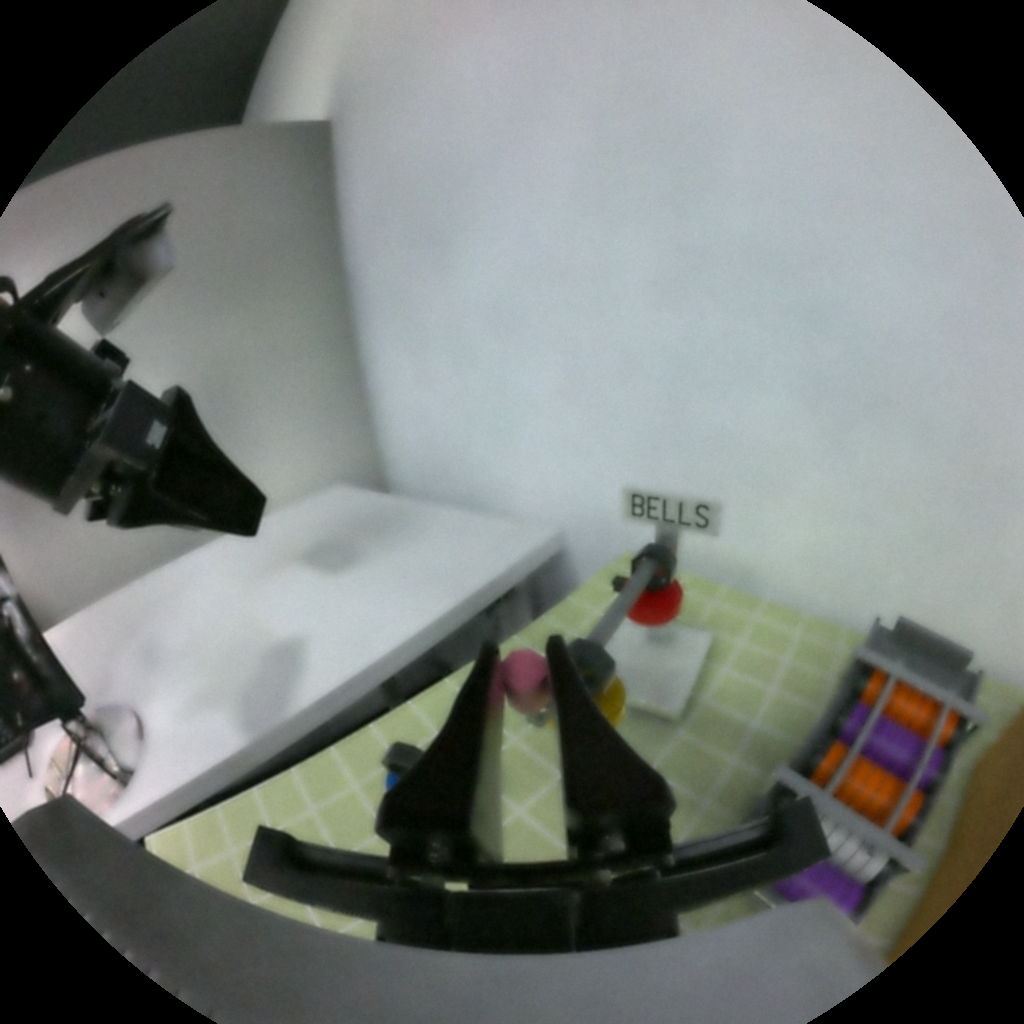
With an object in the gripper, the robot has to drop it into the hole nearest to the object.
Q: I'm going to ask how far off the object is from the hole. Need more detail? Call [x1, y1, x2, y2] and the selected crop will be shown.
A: [470, 650, 590, 770]
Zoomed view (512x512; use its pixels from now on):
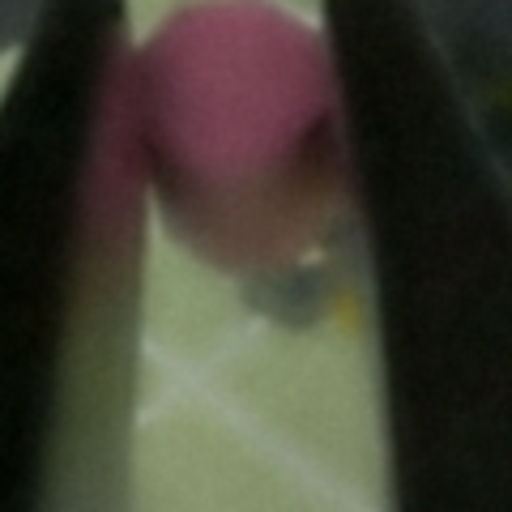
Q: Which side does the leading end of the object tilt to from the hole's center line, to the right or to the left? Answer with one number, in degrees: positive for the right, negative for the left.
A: 0
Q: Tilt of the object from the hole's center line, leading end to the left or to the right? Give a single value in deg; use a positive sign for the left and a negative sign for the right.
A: 0
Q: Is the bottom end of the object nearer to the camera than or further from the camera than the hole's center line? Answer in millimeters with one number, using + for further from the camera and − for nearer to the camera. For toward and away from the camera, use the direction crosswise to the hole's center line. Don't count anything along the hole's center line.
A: -9.2
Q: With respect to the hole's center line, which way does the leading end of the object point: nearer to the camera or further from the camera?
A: further
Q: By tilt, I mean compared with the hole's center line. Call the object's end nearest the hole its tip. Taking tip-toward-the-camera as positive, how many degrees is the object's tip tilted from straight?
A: -15 degrees
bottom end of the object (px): [266, 298]
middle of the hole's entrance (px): [307, 237]
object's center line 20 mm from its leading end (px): [252, 221]
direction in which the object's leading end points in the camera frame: [0.10, 0.77, 0.63]
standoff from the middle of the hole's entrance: 2.7 mm
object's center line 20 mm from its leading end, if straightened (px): [245, 175]
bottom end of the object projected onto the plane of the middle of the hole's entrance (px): [268, 313]
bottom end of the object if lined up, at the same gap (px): [305, 221]
